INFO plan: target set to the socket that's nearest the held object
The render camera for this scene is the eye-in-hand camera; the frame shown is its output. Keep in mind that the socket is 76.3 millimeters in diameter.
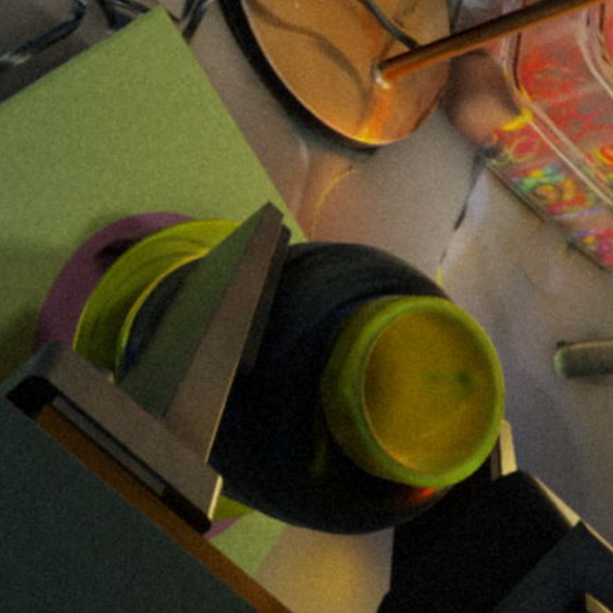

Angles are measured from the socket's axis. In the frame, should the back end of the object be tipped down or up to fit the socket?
up
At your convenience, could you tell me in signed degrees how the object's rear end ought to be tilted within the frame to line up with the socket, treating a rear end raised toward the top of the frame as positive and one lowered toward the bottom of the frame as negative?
+4°
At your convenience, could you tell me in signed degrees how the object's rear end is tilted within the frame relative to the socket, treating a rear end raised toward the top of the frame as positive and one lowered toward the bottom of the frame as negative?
-4°
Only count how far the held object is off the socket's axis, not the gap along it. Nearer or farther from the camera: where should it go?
nearer
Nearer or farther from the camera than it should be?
farther
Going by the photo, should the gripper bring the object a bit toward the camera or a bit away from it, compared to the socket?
A bit toward the camera, 3.1 mm.
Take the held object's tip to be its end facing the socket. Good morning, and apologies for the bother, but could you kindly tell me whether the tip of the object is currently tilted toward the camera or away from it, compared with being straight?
Away
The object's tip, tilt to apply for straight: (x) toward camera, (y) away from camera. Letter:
x
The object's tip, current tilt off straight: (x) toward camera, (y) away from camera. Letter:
y
